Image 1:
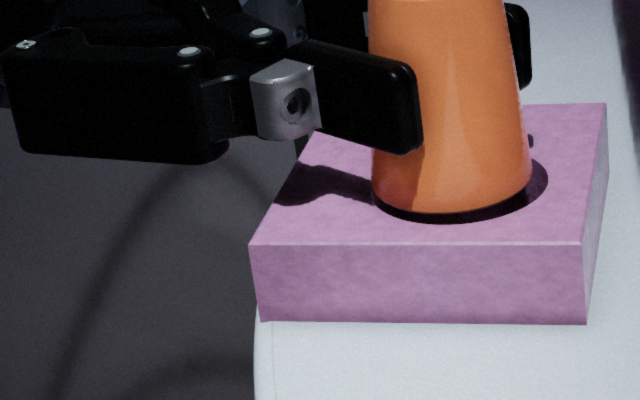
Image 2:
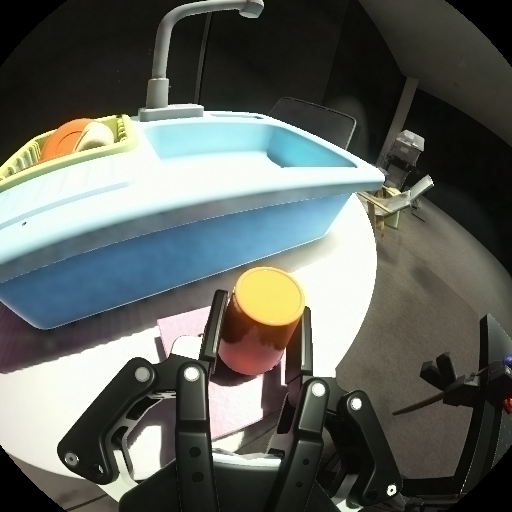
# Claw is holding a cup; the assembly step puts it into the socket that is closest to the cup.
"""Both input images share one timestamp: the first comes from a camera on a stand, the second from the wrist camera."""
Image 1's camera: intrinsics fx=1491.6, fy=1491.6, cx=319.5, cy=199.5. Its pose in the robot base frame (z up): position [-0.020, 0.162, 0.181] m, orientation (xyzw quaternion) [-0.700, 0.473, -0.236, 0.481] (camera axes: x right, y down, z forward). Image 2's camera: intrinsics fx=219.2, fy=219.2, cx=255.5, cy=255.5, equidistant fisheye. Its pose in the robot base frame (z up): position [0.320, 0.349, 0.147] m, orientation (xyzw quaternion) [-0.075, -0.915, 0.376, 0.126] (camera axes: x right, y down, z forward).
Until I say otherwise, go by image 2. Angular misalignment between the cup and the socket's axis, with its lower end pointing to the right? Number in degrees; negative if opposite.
-1

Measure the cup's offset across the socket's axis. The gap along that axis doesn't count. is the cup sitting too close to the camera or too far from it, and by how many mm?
too close to the camera, 2 mm

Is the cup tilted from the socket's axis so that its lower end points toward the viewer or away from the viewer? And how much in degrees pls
toward, 1°
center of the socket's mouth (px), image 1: [458, 184]
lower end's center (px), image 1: [451, 176]
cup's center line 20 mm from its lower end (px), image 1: [444, 104]
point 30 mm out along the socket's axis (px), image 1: [448, 71]
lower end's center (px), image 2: [249, 343]
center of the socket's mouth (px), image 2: [250, 341]
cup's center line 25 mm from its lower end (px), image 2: [258, 324]
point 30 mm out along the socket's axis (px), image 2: [259, 318]
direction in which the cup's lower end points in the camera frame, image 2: [-0.19, 0.72, 0.67]
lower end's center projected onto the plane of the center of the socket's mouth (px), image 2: [249, 344]
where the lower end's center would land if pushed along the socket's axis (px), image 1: [452, 181]
